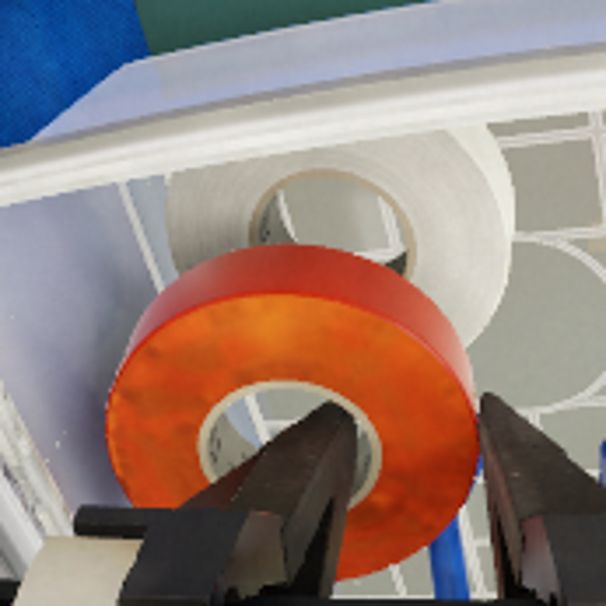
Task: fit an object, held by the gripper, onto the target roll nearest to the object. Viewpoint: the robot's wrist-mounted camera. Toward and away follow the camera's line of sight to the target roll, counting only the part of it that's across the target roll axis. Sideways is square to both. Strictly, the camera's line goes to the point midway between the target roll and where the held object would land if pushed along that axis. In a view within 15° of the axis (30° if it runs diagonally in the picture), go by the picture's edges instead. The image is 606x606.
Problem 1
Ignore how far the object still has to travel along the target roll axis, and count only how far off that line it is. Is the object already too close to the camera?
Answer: No

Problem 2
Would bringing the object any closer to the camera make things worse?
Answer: No

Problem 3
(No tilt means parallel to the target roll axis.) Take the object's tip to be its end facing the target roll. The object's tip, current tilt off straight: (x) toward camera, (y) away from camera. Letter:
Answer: y

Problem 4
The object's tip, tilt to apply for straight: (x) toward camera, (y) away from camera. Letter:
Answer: x
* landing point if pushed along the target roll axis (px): (315, 349)

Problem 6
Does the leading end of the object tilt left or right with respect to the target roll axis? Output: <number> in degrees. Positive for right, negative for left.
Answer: -8

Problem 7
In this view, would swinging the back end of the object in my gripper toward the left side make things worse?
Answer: No
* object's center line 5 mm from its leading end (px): (295, 413)
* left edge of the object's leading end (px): (128, 345)
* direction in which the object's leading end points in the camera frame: [0.00, -0.52, 0.85]
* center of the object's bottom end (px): (297, 399)
